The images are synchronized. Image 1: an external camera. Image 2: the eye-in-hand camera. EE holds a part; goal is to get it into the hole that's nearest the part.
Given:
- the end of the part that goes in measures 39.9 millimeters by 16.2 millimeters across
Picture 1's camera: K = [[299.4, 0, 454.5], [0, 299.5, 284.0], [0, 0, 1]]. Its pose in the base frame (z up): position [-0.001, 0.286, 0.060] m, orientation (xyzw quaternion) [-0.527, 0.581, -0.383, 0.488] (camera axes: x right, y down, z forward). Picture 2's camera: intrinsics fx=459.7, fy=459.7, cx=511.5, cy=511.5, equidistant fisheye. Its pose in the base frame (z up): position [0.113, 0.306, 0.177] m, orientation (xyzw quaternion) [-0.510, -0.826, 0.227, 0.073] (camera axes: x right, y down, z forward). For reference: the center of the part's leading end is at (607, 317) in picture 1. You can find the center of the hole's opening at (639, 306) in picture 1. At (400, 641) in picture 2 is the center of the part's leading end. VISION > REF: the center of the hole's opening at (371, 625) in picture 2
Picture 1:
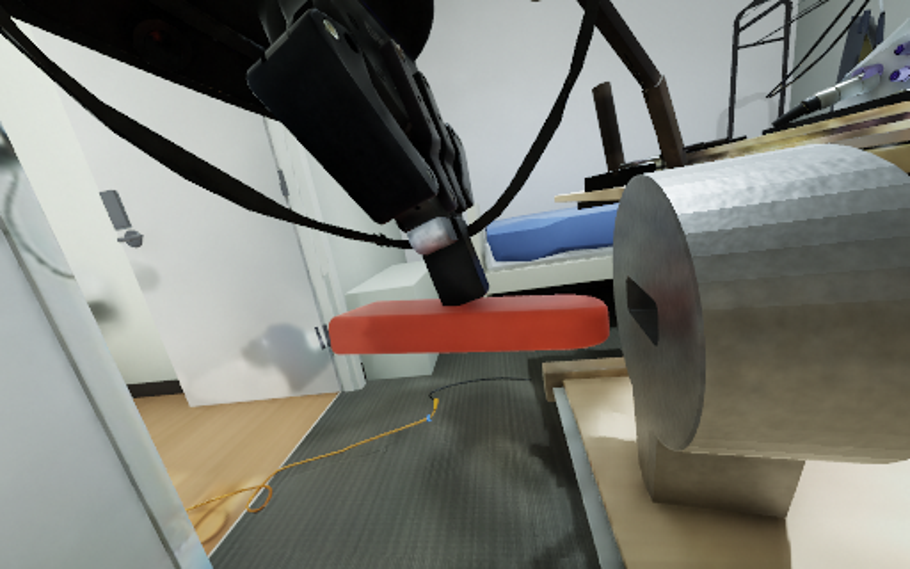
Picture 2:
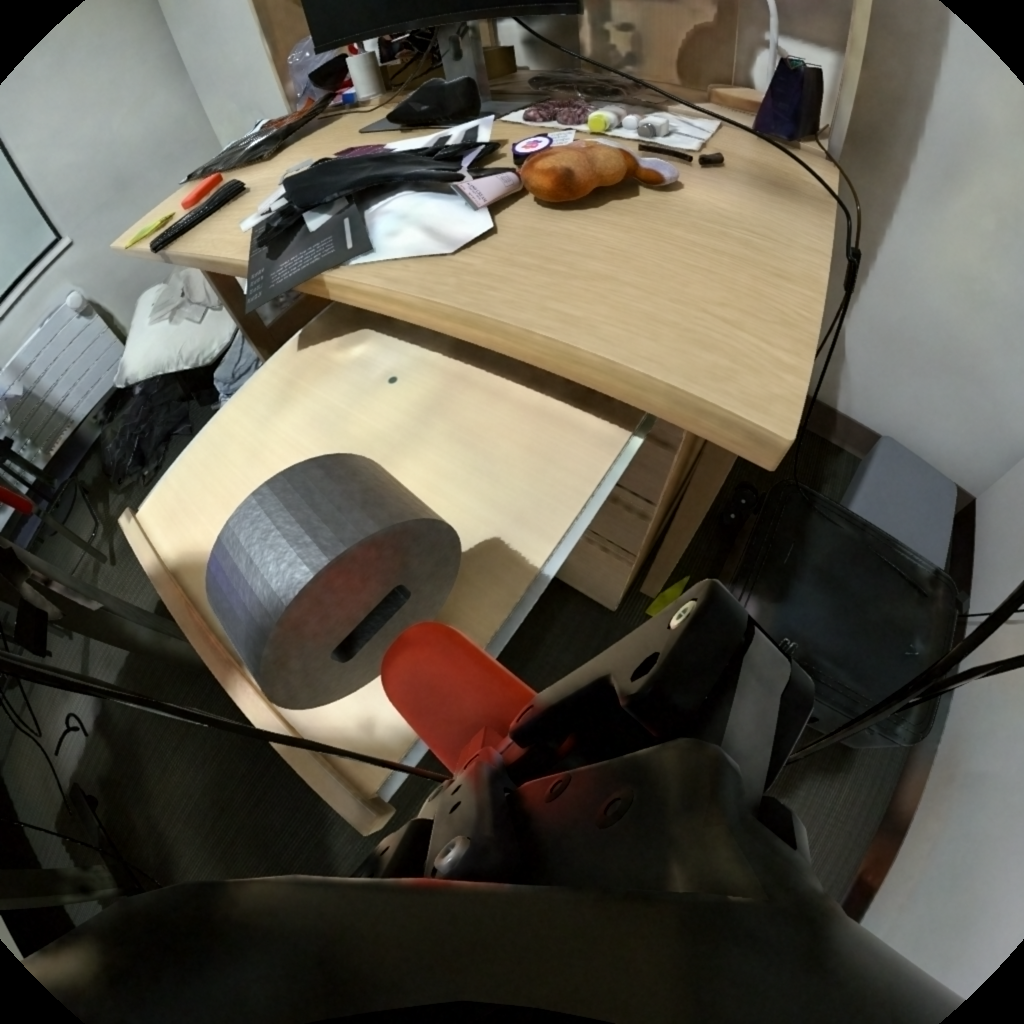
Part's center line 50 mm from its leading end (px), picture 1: (485, 321)
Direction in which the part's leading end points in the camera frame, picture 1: [0.95, -0.07, -0.30]
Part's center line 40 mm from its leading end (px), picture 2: (473, 713)
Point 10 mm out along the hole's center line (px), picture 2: (387, 642)
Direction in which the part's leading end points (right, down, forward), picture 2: [-0.73, -0.56, 0.40]
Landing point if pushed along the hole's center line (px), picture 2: (380, 619)
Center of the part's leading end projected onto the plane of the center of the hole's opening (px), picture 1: (642, 315)
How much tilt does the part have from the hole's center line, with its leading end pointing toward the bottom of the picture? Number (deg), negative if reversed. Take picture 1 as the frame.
+1
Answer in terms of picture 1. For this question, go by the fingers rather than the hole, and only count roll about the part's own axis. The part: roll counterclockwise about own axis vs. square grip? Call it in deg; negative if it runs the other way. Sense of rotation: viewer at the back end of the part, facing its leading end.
+2
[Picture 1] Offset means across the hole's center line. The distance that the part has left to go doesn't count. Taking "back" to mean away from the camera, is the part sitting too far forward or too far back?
too far forward
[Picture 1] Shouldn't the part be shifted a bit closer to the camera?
No
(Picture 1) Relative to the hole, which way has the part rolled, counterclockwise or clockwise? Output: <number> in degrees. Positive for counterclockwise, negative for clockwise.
+8
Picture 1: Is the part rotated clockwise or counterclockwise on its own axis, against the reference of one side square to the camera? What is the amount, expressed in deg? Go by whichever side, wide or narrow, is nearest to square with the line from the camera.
Clockwise, 14°
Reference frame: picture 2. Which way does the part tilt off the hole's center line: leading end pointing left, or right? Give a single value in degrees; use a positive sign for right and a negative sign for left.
0
